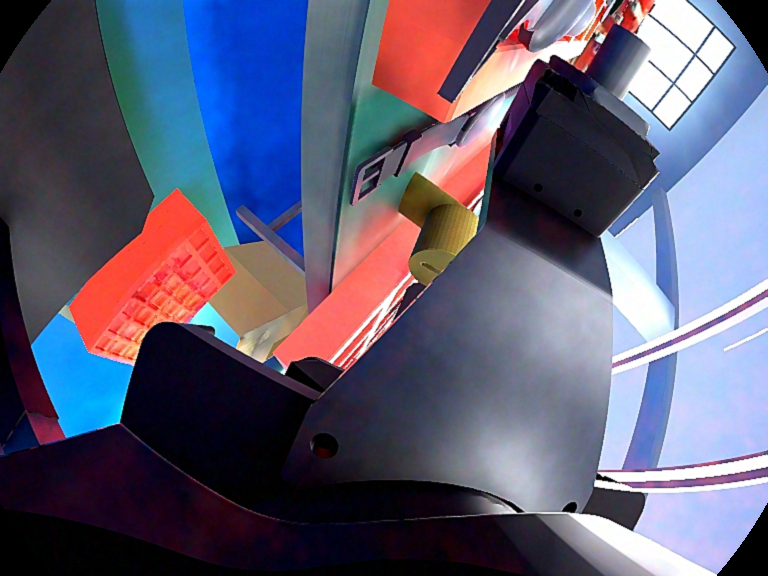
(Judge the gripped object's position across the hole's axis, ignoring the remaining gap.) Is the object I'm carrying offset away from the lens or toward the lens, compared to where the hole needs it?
It's offset away from the lens.
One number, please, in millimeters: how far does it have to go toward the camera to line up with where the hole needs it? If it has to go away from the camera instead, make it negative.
+6 mm
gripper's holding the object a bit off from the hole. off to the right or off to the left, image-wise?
to the left
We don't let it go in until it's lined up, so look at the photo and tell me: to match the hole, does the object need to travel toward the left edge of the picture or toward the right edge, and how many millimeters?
Toward the right edge, 4 mm
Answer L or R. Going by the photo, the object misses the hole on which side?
L
